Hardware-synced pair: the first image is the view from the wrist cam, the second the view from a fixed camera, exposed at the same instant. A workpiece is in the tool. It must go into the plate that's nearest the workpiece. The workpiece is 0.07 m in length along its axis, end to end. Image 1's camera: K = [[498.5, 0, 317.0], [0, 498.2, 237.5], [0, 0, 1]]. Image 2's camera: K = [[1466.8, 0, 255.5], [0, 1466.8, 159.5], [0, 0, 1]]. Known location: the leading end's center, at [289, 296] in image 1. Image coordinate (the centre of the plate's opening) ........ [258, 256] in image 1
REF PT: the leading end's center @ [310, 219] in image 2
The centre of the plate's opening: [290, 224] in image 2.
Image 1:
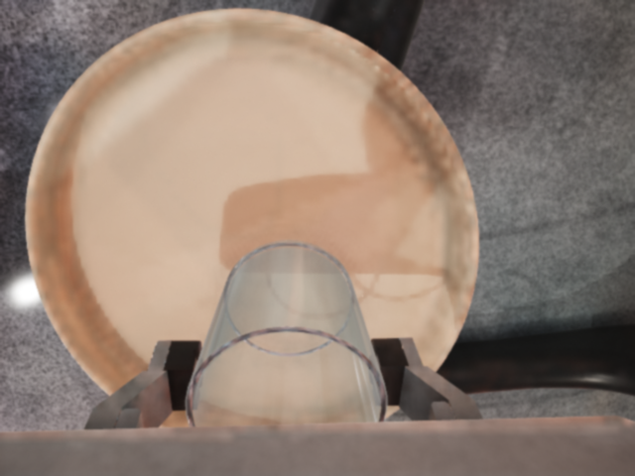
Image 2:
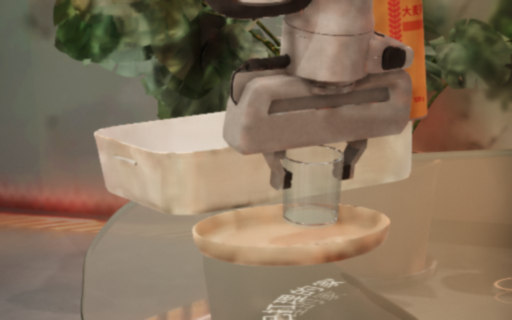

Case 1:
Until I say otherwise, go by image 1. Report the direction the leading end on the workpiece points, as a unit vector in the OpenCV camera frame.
[-0.04, -0.40, 0.92]

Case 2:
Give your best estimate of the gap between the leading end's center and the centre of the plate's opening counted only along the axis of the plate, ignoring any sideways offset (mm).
5.1 mm

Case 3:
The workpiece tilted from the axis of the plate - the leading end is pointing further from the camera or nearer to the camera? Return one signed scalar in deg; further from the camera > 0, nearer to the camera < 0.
-10

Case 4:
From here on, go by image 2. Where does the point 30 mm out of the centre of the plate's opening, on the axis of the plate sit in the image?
[288, 195]

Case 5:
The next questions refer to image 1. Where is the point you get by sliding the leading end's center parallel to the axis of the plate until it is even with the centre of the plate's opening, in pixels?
[289, 292]

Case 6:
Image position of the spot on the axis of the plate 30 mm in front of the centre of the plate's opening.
[252, 278]

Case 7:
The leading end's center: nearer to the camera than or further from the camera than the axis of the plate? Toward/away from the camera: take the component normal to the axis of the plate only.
further

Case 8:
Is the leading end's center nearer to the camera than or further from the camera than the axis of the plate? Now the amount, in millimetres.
further, 15.1 mm

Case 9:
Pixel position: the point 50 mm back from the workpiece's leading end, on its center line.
[288, 369]

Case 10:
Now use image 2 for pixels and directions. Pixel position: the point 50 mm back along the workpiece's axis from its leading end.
[312, 173]

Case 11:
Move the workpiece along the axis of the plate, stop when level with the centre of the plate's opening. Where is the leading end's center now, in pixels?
[310, 224]
